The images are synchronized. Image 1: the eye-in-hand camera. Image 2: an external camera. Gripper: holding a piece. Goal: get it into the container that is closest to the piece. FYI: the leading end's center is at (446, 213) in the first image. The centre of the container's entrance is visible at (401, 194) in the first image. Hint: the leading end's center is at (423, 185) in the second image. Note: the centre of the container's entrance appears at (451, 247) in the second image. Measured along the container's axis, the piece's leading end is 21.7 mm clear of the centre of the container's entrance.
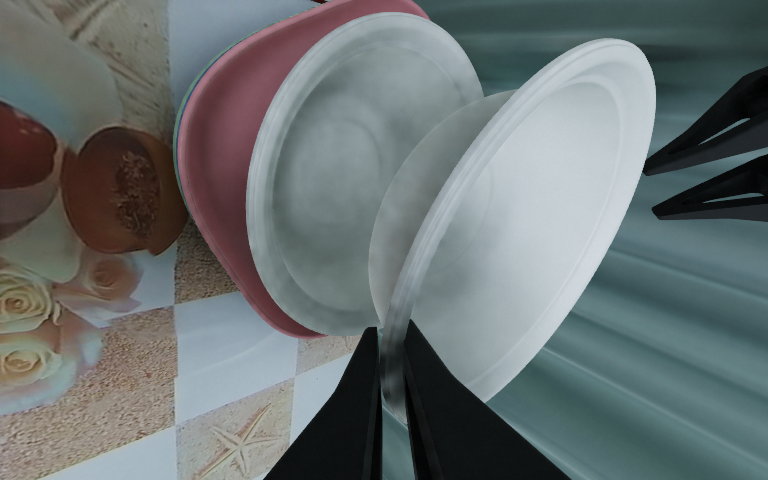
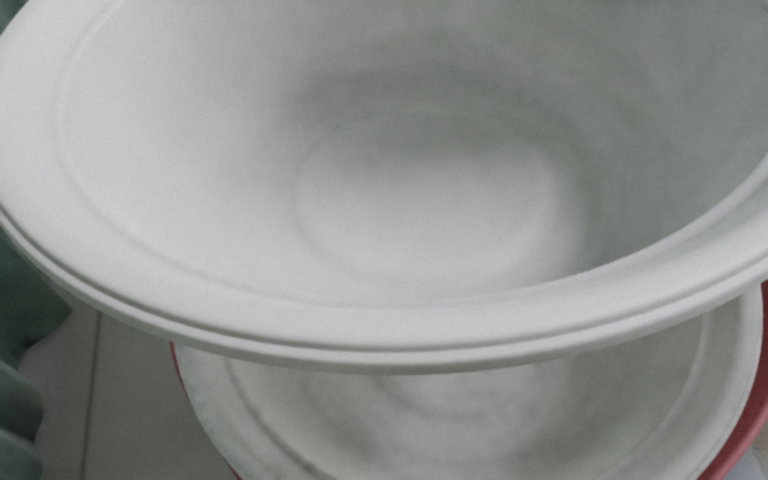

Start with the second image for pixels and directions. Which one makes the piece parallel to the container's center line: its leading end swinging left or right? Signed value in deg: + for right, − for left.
0

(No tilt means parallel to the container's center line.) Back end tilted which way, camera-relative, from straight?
Away from the camera.

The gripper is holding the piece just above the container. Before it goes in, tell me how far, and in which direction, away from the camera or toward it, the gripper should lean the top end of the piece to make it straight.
8 degrees, toward the camera

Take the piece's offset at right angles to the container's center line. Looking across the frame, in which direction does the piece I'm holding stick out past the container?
To the left.

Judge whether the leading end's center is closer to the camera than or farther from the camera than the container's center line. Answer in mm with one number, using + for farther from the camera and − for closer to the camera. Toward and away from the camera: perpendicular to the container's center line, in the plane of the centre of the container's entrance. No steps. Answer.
+1.8

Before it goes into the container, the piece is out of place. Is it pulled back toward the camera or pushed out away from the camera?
Pushed out
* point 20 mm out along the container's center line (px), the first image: (436, 206)
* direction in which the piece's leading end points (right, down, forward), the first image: [-0.64, -0.45, 0.63]
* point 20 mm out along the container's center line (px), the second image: (451, 196)
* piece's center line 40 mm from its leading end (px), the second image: (412, 10)
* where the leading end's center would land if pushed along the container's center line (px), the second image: (427, 242)
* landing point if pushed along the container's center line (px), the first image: (408, 200)

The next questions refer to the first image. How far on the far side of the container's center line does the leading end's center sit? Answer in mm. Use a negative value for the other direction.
+5.9

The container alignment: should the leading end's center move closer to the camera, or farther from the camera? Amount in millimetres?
closer, 5.9 mm
